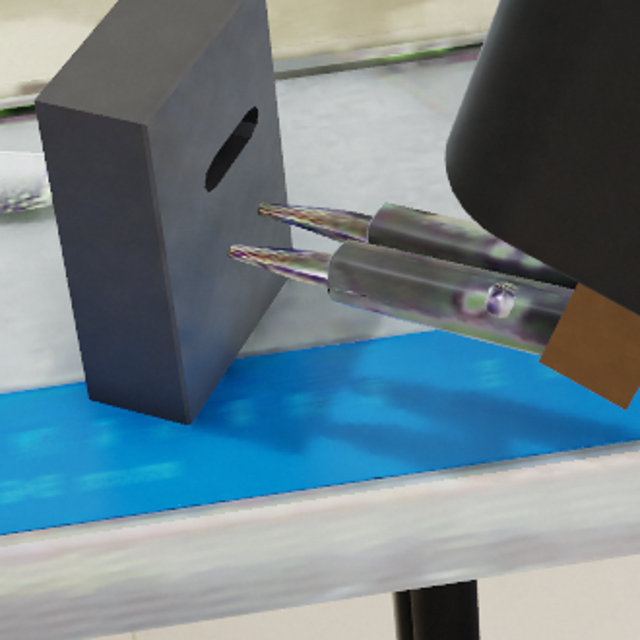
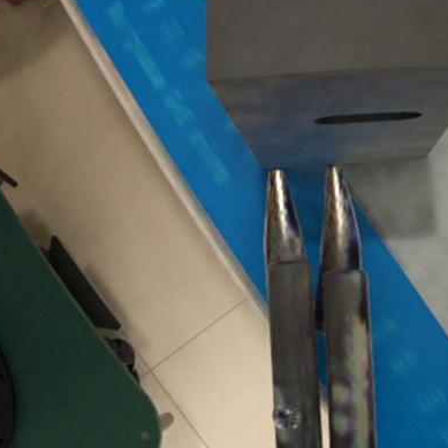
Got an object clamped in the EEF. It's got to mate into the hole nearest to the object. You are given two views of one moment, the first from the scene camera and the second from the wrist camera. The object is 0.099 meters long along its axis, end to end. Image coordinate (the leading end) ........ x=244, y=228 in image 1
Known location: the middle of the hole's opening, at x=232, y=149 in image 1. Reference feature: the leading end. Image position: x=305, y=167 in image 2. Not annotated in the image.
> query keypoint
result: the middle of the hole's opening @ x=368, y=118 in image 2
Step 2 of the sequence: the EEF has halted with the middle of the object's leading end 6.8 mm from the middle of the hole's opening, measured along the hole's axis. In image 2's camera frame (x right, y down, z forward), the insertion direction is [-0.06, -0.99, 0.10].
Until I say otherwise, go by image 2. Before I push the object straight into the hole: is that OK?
No. Move the object 11.2 mm right and 4.3 mm towards the camera. Then slide it straight in.
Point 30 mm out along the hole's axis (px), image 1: x=421, y=190
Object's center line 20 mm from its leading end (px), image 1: x=372, y=259
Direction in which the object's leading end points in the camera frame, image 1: [-0.92, -0.22, 0.32]
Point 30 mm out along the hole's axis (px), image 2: x=381, y=299
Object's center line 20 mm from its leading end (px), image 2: x=311, y=283
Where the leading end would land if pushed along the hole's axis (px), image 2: x=303, y=129
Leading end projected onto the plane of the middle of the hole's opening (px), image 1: x=202, y=218

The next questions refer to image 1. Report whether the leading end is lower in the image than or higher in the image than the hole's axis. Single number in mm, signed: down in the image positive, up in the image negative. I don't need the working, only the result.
+10.9

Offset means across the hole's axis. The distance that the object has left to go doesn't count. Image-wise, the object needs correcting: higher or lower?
Higher
